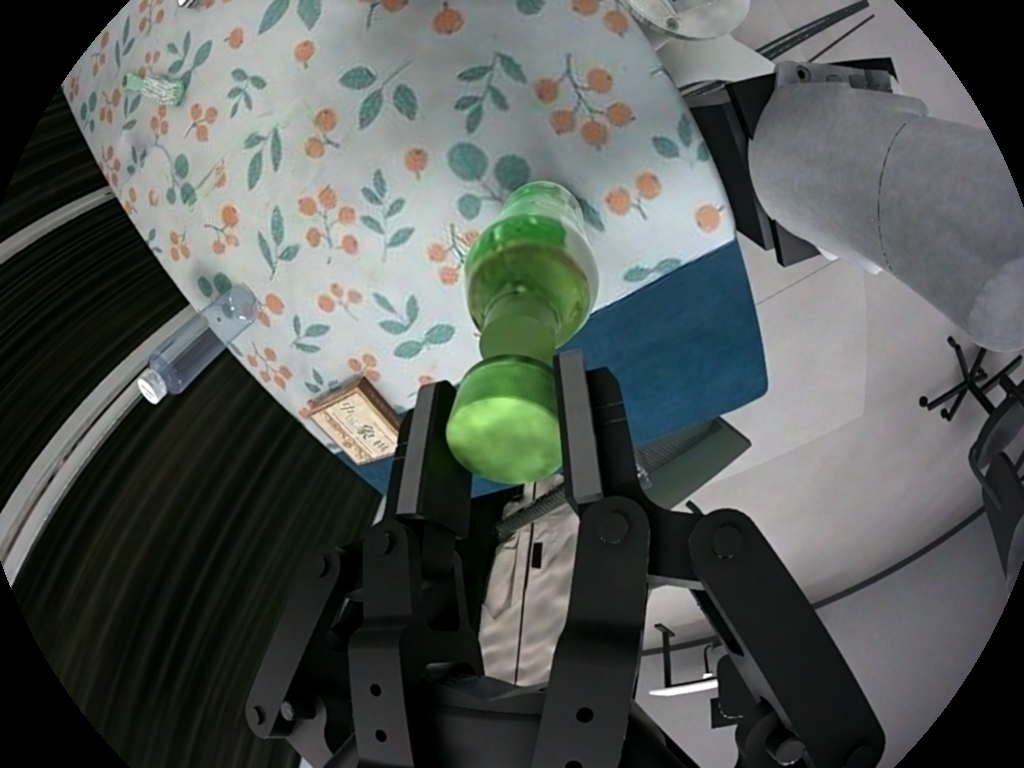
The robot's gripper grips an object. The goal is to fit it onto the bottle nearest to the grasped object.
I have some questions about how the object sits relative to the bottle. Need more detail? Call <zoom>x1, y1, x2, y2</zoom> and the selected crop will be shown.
<zoom>350, 230, 610, 490</zoom>
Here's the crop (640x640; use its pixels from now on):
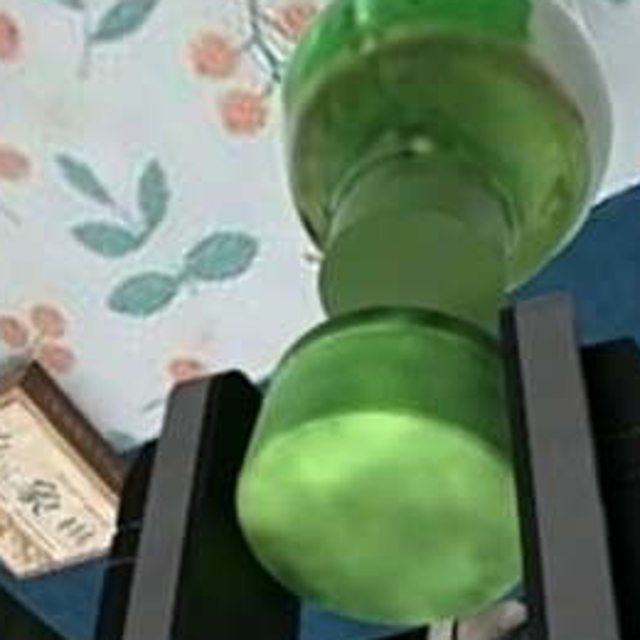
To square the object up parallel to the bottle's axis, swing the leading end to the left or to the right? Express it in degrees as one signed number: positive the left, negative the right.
0
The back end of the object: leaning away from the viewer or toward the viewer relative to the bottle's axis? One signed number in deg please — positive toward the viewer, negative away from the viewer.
1
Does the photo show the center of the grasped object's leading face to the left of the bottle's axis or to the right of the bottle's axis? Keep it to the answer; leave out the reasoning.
Right
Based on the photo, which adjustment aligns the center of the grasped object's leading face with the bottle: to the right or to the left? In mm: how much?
1.9 mm left
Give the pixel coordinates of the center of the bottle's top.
(411, 293)
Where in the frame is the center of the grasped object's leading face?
(404, 422)
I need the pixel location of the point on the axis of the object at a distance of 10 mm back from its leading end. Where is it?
(393, 485)
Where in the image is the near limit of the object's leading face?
(425, 306)
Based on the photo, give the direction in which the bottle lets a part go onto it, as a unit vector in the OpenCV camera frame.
[0.11, -0.62, 0.78]
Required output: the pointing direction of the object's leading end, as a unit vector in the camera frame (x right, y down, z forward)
[0.11, -0.60, 0.80]
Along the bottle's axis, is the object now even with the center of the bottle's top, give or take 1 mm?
No
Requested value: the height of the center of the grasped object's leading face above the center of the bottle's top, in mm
26.5
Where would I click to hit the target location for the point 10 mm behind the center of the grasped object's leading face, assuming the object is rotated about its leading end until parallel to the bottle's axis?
(393, 487)
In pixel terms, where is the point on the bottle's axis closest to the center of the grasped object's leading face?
(386, 424)
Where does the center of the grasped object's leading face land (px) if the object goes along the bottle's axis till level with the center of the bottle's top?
(425, 291)
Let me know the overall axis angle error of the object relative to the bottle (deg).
1
